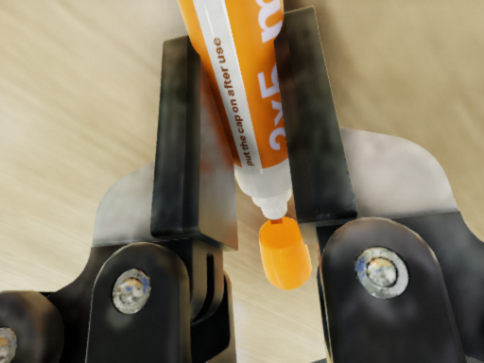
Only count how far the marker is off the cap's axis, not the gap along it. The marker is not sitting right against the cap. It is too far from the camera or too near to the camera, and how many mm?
Too near to the camera, by 3.1 mm.
